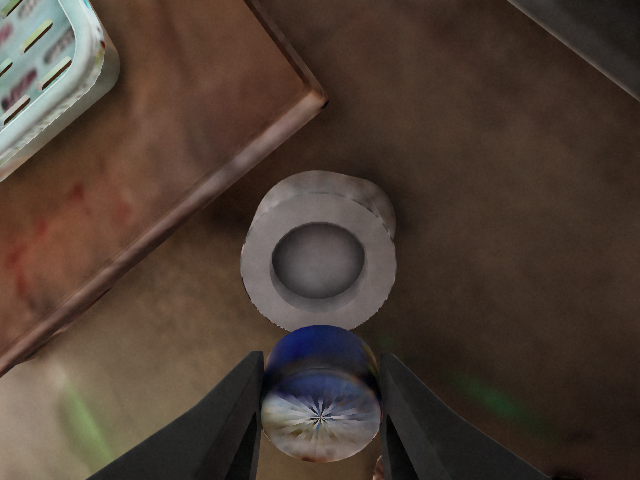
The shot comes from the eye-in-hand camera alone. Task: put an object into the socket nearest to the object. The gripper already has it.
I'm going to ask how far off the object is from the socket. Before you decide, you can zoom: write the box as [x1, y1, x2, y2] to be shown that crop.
[140, 130, 490, 480]
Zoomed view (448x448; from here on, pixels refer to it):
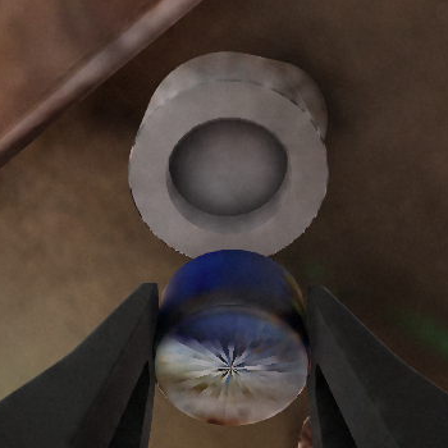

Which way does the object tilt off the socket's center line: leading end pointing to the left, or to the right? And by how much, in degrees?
Right, 2 deg

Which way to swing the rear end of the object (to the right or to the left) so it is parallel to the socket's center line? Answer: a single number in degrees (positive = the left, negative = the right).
-2

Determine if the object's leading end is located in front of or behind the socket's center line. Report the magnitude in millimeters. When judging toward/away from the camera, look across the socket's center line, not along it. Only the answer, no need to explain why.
Behind, 17.6 mm

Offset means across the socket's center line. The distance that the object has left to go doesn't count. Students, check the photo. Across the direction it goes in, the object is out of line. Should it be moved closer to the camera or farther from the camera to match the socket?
Closer

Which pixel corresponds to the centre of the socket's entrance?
(228, 177)

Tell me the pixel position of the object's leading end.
(231, 311)

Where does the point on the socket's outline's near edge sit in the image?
(226, 116)

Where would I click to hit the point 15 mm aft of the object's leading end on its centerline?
(231, 363)

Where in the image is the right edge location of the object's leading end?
(304, 309)

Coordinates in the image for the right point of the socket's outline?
(292, 174)

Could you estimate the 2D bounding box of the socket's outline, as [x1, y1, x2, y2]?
[165, 117, 291, 233]

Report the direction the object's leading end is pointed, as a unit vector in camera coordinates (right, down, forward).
[0.00, -0.36, 0.93]

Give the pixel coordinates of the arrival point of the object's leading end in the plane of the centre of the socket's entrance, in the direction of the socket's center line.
(229, 240)

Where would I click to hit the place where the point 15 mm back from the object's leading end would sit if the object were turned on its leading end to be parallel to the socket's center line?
(233, 361)

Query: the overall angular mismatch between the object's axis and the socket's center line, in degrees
2 deg
